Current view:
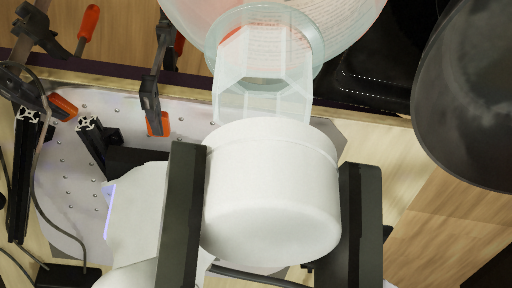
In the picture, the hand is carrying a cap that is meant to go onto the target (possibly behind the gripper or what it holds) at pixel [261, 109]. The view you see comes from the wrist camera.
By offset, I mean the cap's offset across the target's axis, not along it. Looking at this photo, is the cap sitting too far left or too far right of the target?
It's sitting too far right.
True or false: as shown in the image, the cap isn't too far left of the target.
True
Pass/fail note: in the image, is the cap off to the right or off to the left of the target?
Off to the right
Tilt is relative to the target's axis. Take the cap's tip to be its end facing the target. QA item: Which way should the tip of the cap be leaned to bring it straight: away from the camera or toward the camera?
The tip should be leaned 4° away from the camera.
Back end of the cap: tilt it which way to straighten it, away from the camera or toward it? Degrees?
Toward the camera, 4°
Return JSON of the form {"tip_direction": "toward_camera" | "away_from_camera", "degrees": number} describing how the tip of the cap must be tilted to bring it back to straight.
{"tip_direction": "away_from_camera", "degrees": 4}
